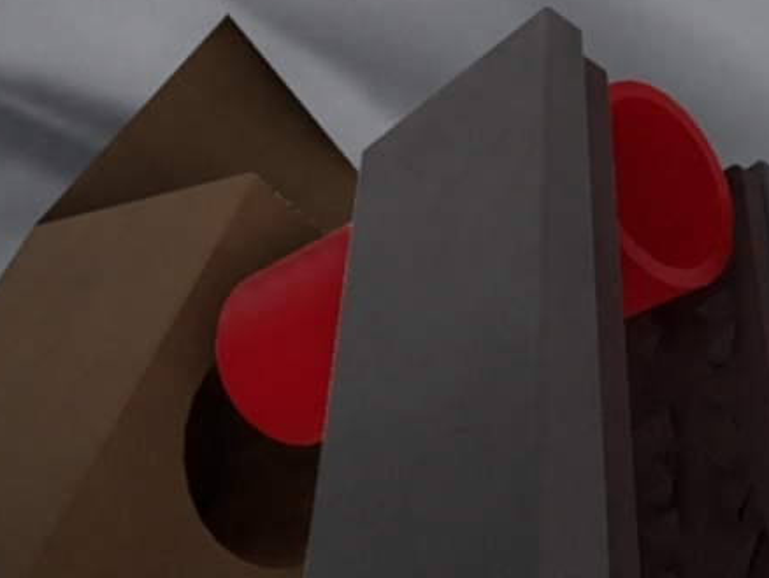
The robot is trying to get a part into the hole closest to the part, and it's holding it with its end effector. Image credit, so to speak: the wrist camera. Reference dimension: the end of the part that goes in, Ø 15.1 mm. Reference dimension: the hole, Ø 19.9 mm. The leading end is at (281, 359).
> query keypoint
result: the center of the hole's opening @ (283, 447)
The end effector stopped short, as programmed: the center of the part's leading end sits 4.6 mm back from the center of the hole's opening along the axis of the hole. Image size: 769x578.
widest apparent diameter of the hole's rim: 240 px
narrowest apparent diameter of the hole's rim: 193 px
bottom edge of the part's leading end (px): (298, 448)
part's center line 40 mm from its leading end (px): (619, 200)
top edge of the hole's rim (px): (278, 329)
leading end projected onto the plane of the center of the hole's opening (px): (253, 362)
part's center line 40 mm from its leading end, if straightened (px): (598, 328)

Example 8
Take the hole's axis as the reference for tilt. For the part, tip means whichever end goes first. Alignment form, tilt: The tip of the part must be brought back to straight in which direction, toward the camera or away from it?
The tip must be brought back 6° away from the camera.

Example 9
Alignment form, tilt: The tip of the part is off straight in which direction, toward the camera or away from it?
The tip is off straight by 6° toward the camera.

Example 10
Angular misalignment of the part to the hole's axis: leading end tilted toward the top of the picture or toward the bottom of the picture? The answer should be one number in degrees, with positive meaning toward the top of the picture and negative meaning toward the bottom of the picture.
-13

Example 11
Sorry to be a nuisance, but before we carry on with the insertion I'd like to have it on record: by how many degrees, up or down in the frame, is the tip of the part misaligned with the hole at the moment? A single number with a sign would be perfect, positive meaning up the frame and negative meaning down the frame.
-13°

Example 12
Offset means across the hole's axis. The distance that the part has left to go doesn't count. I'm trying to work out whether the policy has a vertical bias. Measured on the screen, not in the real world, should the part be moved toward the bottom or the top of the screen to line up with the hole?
Bottom

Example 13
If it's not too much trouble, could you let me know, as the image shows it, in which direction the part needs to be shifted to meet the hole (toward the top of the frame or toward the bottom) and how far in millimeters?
Toward the bottom of the frame, 7 mm

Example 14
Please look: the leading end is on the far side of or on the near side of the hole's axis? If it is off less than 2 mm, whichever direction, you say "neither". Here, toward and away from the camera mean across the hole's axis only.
near side
